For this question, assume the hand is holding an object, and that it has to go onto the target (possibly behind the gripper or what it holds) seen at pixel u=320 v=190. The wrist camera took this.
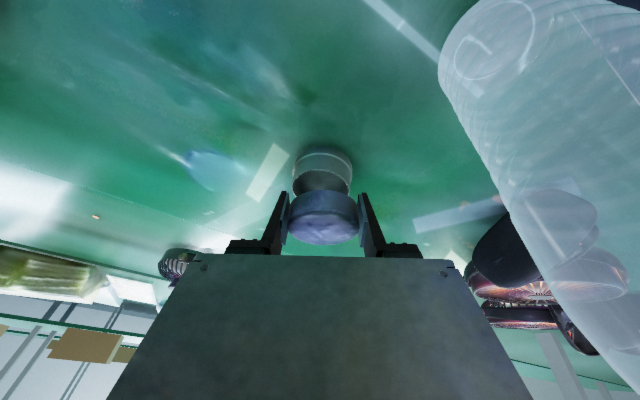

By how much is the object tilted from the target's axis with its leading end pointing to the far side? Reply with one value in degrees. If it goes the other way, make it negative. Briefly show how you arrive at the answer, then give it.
If it were straight, the object would be seen about 54° from end-on
It's seen about 57° from end-on
Its back end leans 57 - 54 = 3° to the far side, so its leading end points to the near side
=> -3
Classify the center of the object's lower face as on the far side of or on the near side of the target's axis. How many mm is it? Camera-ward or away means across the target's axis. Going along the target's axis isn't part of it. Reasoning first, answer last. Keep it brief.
Leading end at [323, 210], target at [320, 190]
Gap along the axis ≈ 25.4 mm
Pushed straight on, it lands at [325, 190]
Its miss has a component of 0.7 px to the near side
Scale that way ≈ 0.67 px/mm
Offset = 0.7 / 0.67 = 1.0 mm
=> Near side, 1.0 mm
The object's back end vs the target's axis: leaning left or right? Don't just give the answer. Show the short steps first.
Leading end at [323, 210]
20 mm back along its center line: [323, 230]
If it were straight, that would be at [321, 229]
The difference has a component of 1.5 px right
At about 1.17 px/mm, that's 1.5 / 1.17 = 1.3 mm
Its back end leans asin(1.3 / 20) = 4° that way, so its leading end points left
=> Right
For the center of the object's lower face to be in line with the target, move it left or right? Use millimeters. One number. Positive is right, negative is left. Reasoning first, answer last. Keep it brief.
Leading end at [323, 210], target at [320, 190]
Gap along the axis ≈ 25.4 mm
Pushed straight on, it lands at [325, 190]
Its miss has a component of 5.0 px right
Scale that way ≈ 1.02 px/mm
Offset = 5.0 / 1.02 = 4.9 mm
=> -4.9
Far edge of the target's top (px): [318, 208]
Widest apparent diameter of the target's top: 59 px
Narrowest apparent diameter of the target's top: 39 px
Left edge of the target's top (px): [290, 187]
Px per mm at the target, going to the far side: 0.7
